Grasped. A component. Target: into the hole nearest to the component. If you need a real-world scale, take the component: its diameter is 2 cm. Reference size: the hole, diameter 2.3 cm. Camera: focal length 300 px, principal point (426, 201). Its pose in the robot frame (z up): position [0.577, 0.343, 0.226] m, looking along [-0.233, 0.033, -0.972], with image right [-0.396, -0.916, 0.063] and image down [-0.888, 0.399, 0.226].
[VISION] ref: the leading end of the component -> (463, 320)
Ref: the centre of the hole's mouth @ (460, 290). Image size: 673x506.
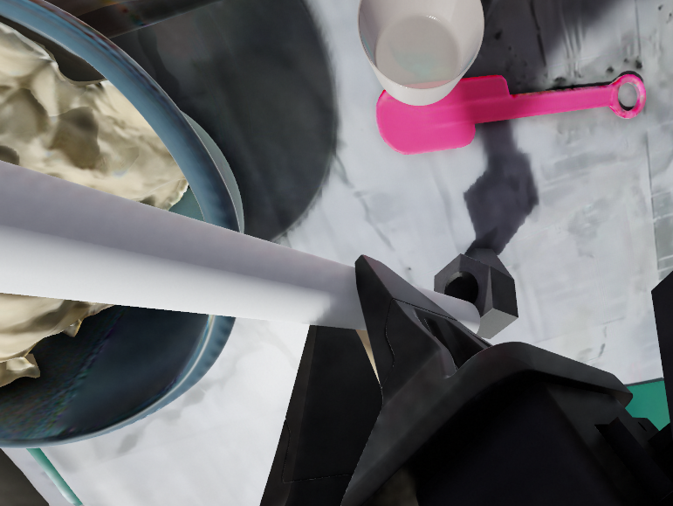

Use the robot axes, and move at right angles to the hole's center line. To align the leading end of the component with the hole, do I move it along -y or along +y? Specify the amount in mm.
-y, 3.3 mm
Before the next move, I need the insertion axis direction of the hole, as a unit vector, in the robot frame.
[-0.76, -0.36, -0.53]
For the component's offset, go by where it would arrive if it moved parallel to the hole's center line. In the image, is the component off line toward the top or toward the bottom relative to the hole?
Toward the bottom
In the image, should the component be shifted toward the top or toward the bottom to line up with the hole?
Toward the top
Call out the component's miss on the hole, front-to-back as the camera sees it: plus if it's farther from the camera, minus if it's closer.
-9.0 mm
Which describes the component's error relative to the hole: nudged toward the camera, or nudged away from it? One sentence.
It's nudged toward the camera.
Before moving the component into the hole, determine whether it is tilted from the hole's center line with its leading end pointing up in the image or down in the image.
Up
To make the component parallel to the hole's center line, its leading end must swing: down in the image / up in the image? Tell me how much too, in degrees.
Down, 2°
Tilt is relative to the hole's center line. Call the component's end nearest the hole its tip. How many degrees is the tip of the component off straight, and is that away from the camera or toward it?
2°, away from the camera
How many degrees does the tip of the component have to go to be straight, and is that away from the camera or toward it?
2°, toward the camera
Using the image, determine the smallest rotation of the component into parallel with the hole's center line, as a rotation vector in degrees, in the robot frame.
[-1, 3, 0]
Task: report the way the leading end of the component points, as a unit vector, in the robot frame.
[-0.74, -0.35, -0.58]
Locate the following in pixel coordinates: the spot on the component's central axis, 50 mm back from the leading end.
(406, 308)
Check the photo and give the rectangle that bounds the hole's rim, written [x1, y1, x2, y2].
[444, 270, 478, 311]
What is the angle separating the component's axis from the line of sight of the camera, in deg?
29°
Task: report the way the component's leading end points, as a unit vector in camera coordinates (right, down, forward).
[0.58, 0.39, 0.72]
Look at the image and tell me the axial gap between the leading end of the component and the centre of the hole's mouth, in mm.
3.2 mm
